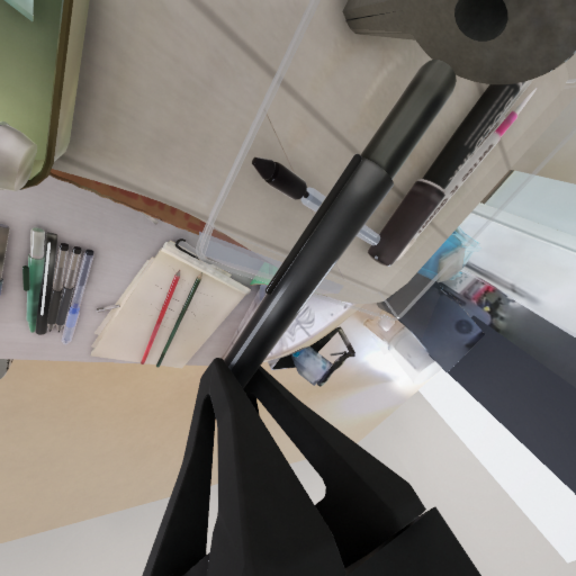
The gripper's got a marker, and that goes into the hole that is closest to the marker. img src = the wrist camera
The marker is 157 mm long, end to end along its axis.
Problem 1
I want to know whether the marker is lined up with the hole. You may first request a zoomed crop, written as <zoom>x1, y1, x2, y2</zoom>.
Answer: <zoom>316, 0, 576, 260</zoom>
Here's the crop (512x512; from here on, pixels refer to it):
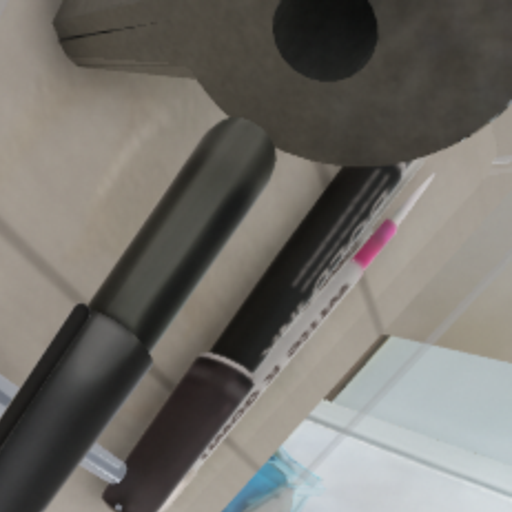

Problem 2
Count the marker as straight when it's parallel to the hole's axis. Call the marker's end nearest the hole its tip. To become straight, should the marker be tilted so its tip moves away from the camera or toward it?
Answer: It should be tilted so its tip moves toward the camera.

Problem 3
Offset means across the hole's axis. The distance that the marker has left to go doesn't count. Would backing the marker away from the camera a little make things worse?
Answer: Yes

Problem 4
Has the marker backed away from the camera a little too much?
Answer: Yes

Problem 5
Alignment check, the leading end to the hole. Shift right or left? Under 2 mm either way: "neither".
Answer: neither

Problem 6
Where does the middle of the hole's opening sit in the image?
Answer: (322, 34)

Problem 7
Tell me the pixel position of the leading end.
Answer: (246, 144)

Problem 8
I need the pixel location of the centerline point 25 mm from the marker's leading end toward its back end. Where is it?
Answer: (138, 300)

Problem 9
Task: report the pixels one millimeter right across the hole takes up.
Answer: 7.6

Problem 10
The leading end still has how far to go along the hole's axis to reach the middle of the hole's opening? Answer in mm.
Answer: 10 mm

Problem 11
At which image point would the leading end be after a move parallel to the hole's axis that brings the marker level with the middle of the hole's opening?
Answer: (295, 71)
